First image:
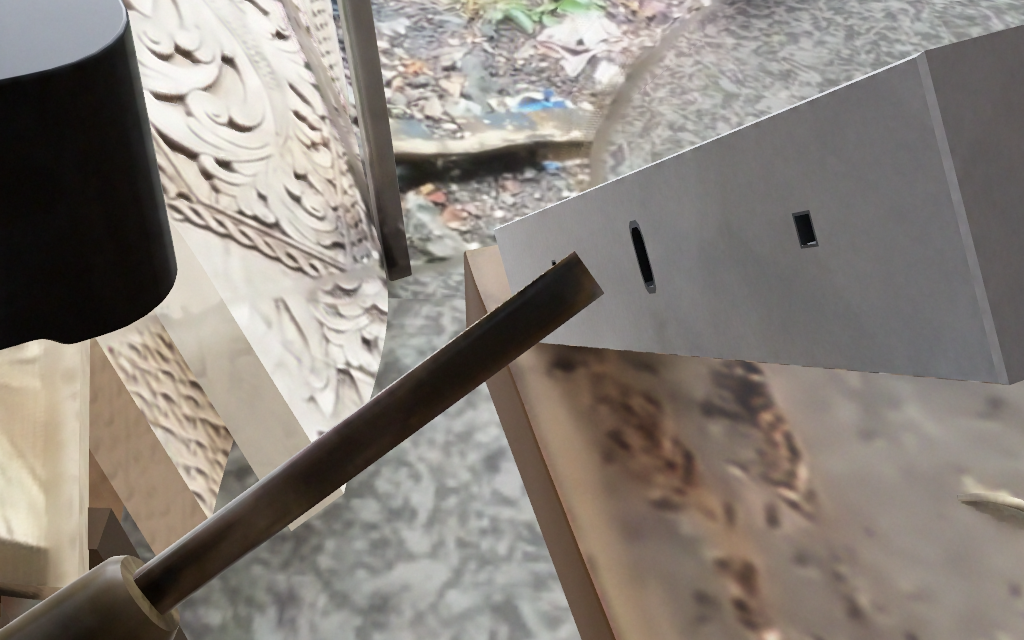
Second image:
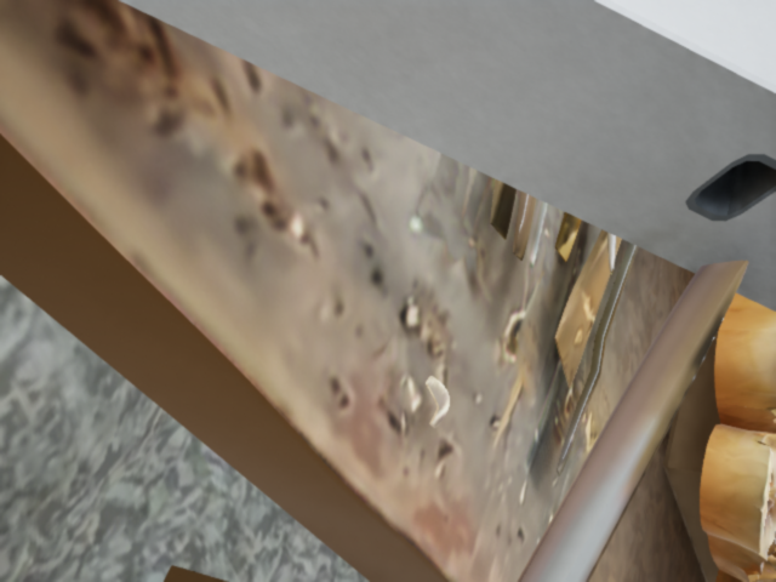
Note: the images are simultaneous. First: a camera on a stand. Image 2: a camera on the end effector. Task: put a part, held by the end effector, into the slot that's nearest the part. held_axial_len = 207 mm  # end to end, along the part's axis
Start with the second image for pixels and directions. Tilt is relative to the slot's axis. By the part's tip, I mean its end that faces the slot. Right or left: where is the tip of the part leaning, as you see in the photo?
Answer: right
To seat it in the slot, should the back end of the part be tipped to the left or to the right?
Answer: right
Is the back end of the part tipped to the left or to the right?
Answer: left
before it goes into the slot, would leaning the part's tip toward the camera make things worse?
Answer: yes
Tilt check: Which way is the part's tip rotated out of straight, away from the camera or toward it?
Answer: The tip is rotated 14° toward the camera.
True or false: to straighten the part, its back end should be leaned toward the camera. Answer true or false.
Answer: true
